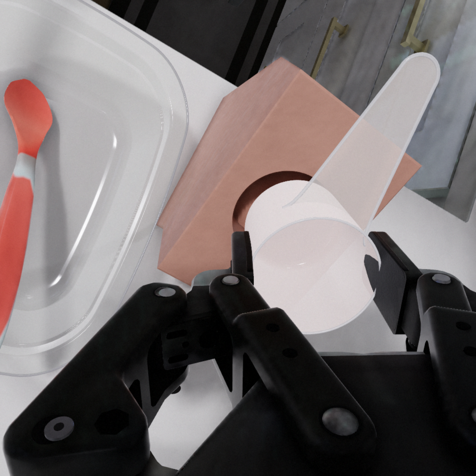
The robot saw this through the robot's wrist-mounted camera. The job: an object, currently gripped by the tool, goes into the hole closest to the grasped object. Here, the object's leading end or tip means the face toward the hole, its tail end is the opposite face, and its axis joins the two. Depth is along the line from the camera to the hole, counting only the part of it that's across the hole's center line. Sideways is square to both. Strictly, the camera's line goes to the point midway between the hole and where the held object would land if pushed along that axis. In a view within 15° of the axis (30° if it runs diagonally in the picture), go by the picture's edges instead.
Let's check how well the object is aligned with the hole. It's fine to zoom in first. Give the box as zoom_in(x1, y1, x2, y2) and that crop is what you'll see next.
zoom_in(200, 160, 400, 360)
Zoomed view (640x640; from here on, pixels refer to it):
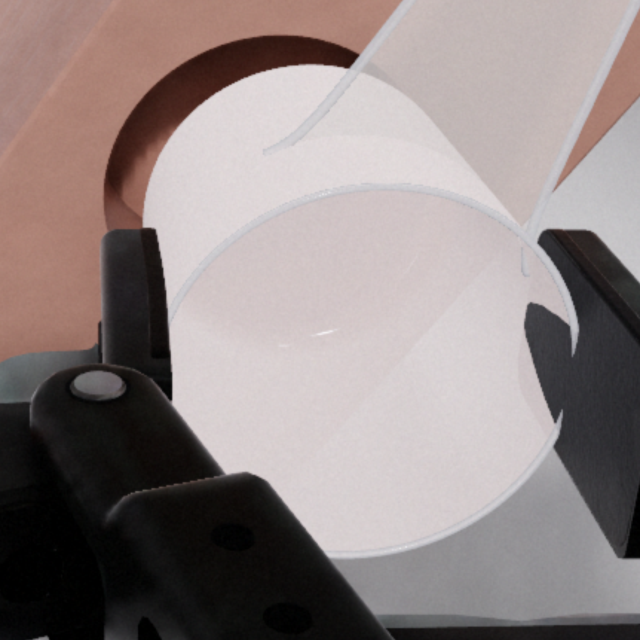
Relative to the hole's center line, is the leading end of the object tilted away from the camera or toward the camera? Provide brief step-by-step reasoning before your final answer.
If it were straight, the object would be seen about 29° from end-on
It's seen about 26° from end-on
Its tail end leans 29 - 26 = 3° toward the camera, so its leading end points away from the camera
=> Away
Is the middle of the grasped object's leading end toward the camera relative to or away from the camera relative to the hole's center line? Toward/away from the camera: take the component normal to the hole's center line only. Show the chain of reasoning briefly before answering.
Leading end at (297, 208), hole at (267, 192)
Gap along the axis ≈ 2.3 mm
Pushed straight in, it lands at (294, 201)
Its miss has a component of 18.4 px away from the camera
Scale that way ≈ 6.2 px/mm
Offset = 18.4 / 6.2 = 3.0 mm
=> Away
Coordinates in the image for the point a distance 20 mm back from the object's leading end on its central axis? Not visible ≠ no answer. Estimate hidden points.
(321, 271)
